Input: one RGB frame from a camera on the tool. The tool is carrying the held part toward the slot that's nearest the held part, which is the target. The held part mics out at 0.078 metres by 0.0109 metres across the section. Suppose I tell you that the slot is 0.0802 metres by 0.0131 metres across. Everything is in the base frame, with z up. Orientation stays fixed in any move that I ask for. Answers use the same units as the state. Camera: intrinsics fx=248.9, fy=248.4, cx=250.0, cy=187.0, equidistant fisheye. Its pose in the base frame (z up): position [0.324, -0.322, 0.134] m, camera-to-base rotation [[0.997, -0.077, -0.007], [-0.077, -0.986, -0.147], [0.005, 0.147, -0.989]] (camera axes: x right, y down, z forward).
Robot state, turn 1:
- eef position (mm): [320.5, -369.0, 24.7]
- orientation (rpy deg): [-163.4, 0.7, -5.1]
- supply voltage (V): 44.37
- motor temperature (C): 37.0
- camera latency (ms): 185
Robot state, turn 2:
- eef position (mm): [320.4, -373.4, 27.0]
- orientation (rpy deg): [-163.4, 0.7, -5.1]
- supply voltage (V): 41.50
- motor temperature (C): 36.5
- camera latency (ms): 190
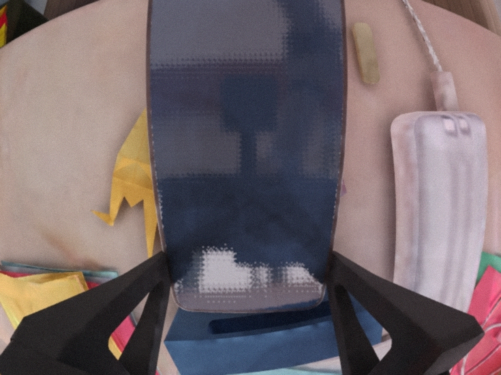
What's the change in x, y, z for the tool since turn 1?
[-0.1, -4.4, 2.3]

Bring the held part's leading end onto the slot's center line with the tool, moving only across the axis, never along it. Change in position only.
[16.1, 1.7, 3.5]

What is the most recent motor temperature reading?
36.5 C
